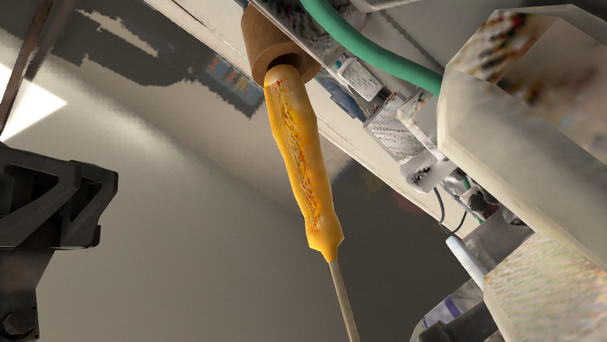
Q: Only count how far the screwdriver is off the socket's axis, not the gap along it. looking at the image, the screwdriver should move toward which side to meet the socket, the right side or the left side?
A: the right side
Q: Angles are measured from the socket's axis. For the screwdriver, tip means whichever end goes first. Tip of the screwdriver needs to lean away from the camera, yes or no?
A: No
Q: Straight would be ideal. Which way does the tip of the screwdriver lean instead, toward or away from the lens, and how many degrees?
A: Away from the lens, 4°
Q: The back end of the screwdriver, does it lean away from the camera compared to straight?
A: No
